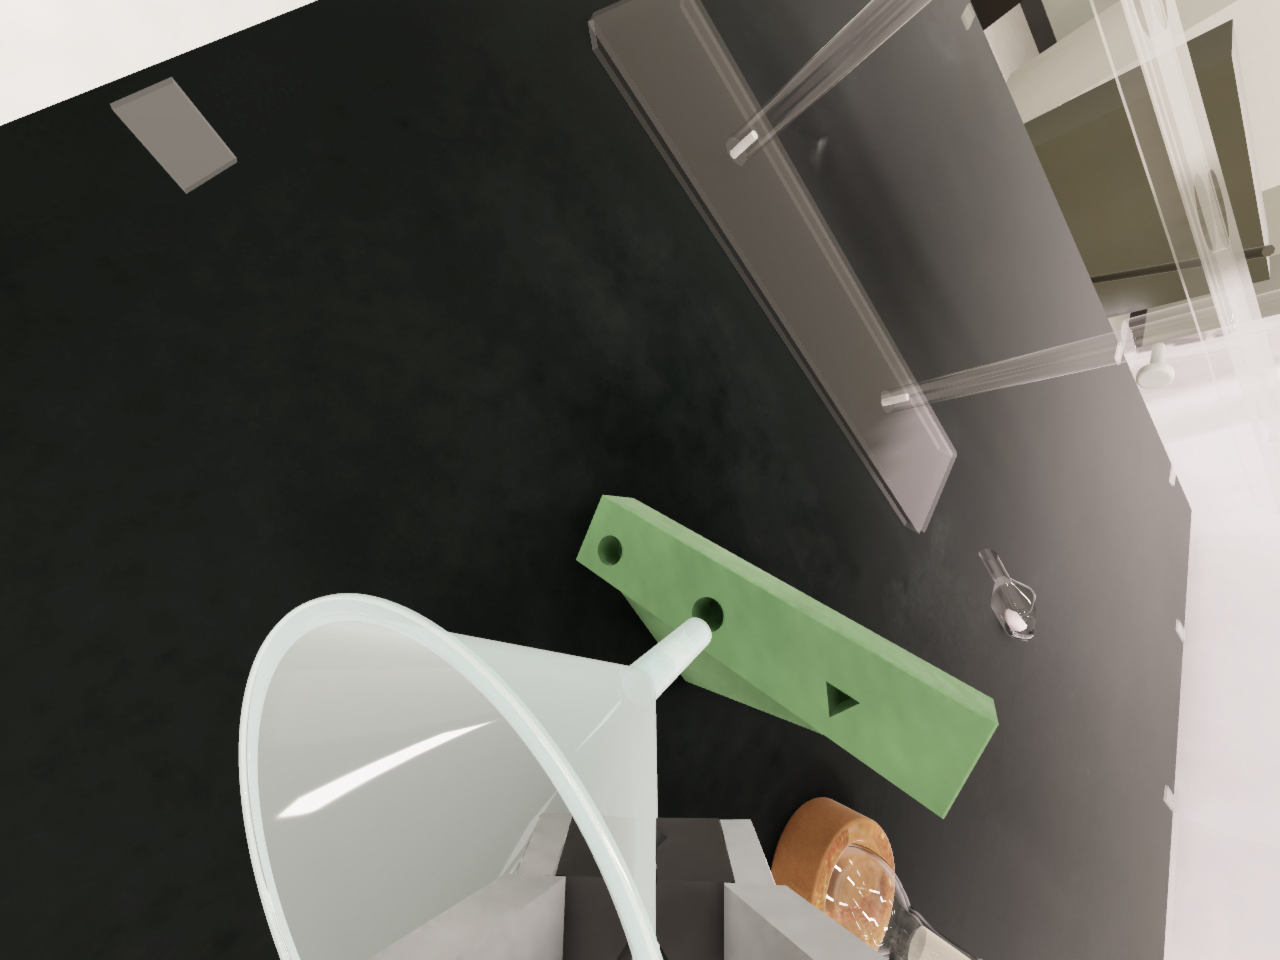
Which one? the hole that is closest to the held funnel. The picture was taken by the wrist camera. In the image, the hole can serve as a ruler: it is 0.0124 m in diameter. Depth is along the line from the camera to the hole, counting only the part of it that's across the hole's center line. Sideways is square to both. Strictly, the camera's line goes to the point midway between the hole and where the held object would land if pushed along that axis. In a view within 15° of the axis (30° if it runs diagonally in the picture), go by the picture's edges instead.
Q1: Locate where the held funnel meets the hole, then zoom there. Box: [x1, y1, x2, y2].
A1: [630, 550, 780, 700]
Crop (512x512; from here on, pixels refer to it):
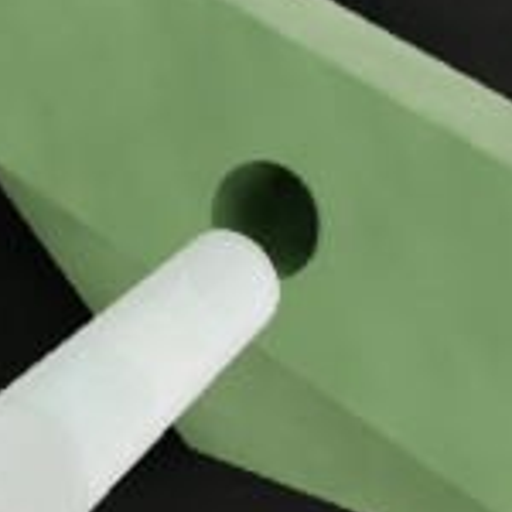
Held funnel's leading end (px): (229,281)
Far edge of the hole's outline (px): (215,238)
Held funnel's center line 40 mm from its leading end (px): (22,470)
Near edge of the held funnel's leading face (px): (273,266)
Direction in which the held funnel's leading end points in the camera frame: [0.50, -0.09, 0.86]
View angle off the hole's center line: 27°
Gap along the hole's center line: 14.1 mm
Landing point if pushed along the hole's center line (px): (289,258)
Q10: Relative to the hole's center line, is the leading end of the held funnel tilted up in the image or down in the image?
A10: Up
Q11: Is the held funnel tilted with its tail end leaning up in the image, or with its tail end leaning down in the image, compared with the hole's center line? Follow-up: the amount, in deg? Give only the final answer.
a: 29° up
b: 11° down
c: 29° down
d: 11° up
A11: b
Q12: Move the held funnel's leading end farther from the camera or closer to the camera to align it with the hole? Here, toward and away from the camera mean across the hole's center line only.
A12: Farther
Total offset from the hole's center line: 4.6 mm
